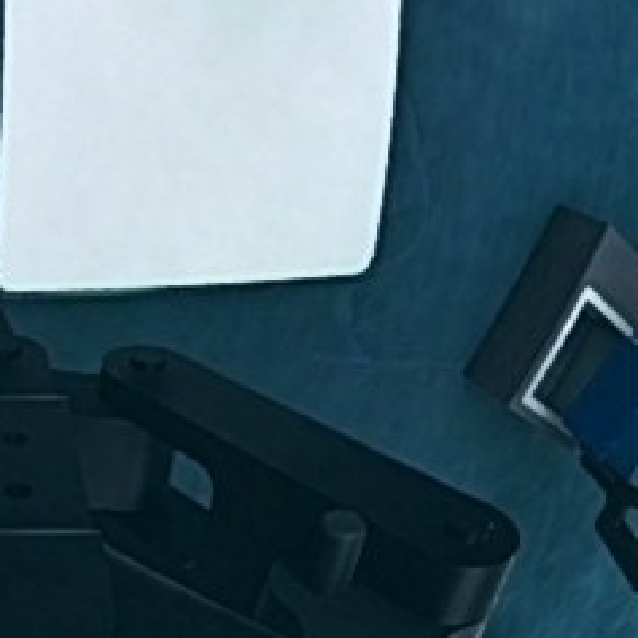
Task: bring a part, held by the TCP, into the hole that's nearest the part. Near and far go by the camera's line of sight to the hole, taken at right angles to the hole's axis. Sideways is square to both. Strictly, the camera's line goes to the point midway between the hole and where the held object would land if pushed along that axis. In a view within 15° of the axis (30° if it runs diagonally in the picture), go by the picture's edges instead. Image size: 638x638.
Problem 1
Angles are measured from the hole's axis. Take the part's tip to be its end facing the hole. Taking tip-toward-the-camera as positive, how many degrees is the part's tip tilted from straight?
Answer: 21 degrees
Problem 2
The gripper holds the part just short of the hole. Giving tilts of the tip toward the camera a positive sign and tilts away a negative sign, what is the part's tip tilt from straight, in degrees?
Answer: +21°
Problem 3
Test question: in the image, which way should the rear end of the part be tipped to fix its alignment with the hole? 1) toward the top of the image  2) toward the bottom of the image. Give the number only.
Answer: 1
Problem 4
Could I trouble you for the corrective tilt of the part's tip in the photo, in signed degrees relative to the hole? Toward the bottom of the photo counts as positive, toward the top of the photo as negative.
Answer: +9°
